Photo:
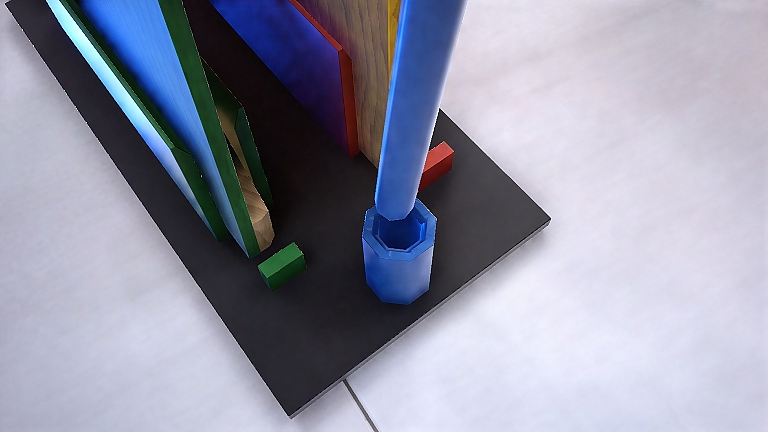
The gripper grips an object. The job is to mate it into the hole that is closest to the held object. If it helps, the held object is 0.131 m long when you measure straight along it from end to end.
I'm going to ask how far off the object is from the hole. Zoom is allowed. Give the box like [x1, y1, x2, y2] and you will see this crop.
[300, 120, 480, 300]
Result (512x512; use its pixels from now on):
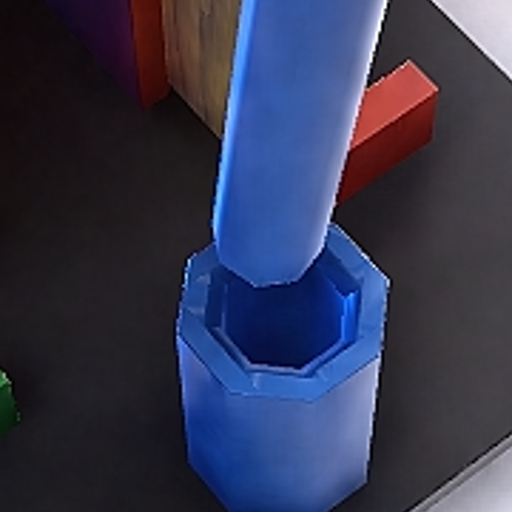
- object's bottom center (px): (264, 250)
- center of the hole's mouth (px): (282, 305)
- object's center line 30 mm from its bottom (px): (298, 78)
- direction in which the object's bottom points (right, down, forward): [-0.07, 0.41, 0.91]
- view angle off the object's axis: 25.4°
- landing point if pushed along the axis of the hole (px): (264, 270)
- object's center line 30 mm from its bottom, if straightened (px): (263, 54)
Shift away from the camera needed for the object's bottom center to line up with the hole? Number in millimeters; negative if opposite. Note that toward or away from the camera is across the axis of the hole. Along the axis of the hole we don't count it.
-3
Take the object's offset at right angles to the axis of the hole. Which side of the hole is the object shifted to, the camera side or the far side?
The far side, 3 mm.
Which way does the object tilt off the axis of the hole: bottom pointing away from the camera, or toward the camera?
away
